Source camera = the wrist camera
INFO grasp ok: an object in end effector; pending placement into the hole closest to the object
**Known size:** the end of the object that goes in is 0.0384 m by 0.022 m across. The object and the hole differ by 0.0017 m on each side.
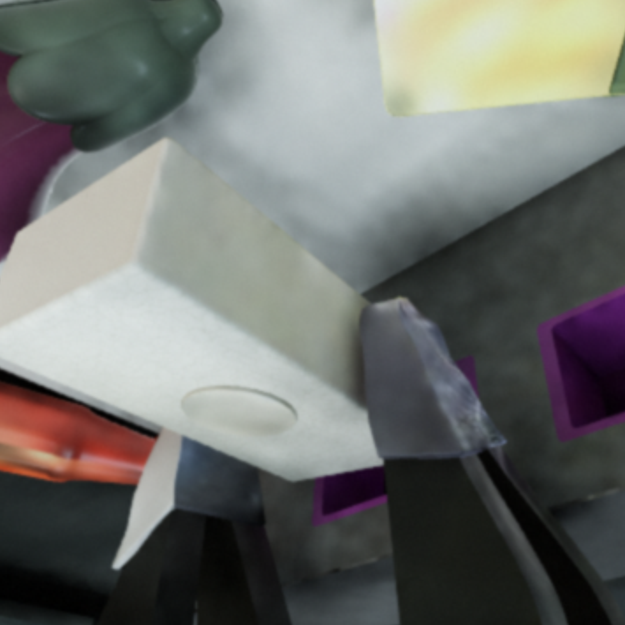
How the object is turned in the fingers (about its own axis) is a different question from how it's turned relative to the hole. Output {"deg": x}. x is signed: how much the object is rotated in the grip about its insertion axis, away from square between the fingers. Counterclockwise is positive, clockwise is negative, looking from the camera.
{"deg": -7}

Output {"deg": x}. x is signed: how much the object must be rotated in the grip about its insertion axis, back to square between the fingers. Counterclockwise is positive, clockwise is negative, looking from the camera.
{"deg": 7}

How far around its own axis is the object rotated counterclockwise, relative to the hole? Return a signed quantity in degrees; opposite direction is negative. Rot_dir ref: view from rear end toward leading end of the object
-7

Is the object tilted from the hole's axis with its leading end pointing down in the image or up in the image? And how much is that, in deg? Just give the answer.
up, 1 deg

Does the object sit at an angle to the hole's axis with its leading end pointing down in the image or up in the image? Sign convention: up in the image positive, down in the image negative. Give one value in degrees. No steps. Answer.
1

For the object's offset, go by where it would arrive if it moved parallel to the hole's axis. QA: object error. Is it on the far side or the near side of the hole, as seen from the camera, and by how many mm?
Near side, 2 mm

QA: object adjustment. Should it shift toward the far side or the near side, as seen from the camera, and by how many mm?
Far side, 2 mm

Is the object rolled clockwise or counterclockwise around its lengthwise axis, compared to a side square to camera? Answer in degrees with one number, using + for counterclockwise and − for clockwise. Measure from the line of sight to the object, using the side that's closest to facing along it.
35

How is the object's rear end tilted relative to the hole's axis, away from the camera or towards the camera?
towards
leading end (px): [363, 423]
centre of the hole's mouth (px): [390, 442]
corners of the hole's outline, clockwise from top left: [326, 425], [462, 365], [472, 464], [321, 517]
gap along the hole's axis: 12 mm
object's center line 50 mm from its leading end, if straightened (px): [176, 302]
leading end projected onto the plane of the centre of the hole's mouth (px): [395, 443]
